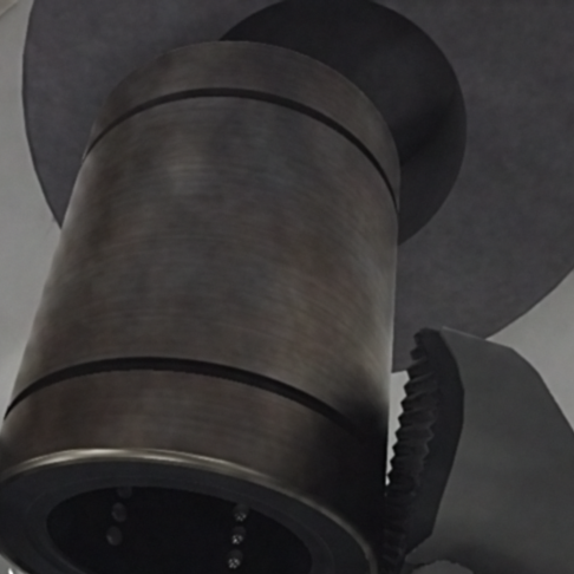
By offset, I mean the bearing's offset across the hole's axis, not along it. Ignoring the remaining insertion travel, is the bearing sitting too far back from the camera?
No.

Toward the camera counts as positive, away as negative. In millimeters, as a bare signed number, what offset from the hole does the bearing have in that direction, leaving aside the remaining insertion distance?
3.3

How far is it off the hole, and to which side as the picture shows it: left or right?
12.5 mm to the left

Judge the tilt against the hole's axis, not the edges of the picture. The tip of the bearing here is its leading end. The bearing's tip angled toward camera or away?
toward

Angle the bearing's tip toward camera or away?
away
